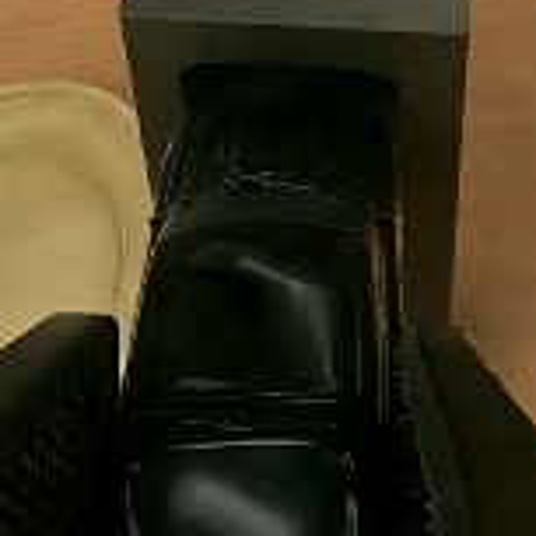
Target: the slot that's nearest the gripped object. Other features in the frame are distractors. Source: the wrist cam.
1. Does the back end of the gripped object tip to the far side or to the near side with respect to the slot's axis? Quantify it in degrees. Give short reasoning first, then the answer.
Leading end at (285, 114)
50 mm back along its center line: (257, 489)
If it were straight, that would be at (214, 509)
The difference has a component of 22.7 px to the near side
At about 5.03 px/mm, that's 22.7 / 5.03 = 4.5 mm
Its back end leans asin(4.5 / 50) = 5° that way, so its leading end points to the far side
Answer: Near side, 5 degrees
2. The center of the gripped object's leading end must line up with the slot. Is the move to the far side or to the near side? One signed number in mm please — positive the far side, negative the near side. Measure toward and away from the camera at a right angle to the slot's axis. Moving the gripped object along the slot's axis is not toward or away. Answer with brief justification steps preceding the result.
Leading end at (285, 114), slot at (289, 100)
Gap along the axis ≈ 2.8 mm
Pushed straight in, it lands at (288, 98)
Its miss has a component of 2.1 px to the near side
Scale that way ≈ 5.26 px/mm
Offset = 2.1 / 5.26 = 0.4 mm
Answer: 0.4
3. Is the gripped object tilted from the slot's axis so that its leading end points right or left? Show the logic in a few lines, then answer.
Leading end at (285, 114)
50 mm back along its center line: (257, 489)
If it were straight, that would be at (214, 509)
The difference has a component of 38.9 px right
At about 10.63 px/mm, that's 38.9 / 10.63 = 3.7 mm
Its back end leans asin(3.7 / 50) = 4° that way, so its leading end points left
Answer: Left
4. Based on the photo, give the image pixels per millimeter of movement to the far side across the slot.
5.2
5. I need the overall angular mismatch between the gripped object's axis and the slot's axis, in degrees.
7 degrees
